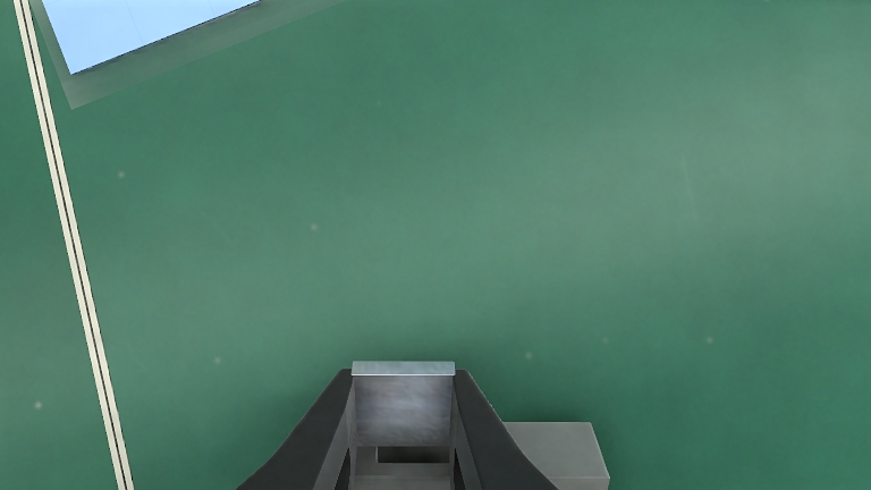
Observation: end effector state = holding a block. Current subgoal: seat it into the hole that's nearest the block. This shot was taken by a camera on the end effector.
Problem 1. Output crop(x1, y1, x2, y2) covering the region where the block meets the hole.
crop(270, 180, 580, 490)
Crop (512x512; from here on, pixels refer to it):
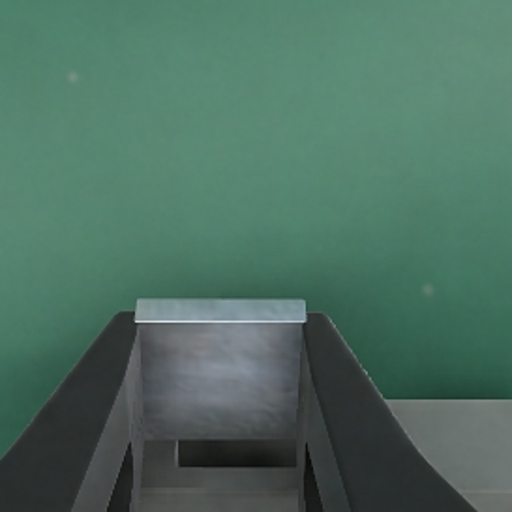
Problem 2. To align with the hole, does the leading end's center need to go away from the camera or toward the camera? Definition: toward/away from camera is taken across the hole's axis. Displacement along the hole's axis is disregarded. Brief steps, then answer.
Leading end at [221, 427], hole at [261, 449]
Gap along the axis ≈ 1.2 mm
Pushed straight in, it lands at [221, 434]
Its miss has a component of 15.4 px away from the camera
Scale that way ≈ 6.3 px/mm
Offset = 15.4 / 6.3 = 2.4 mm
=> toward
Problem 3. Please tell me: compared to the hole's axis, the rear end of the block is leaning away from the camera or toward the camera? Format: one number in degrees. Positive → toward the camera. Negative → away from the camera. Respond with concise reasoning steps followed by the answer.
If it were straight, the block would be seen about 42° from end-on
It's seen about 40° from end-on
Its rear end leans 42 - 40 = 2° toward the camera, so its leading end points away from the camera
=> 2
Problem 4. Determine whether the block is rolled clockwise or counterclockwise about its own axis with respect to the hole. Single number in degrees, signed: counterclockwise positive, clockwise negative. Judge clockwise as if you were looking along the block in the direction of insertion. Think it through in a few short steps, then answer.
Across its leading end, its midline runs from [142, 427] to [299, 427]
Matched to the hole, that would run from [142, 426] to [299, 428]
So it's rolled about 1° counterclockwise
=> 1
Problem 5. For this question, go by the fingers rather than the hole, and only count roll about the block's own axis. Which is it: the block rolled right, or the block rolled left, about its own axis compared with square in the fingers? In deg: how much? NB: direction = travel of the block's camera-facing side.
0 degrees
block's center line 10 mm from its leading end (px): [221, 370]
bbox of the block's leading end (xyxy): [141, 415, 299, 440]
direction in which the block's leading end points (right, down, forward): [-0.03, 0.86, 0.50]
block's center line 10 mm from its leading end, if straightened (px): [220, 368]
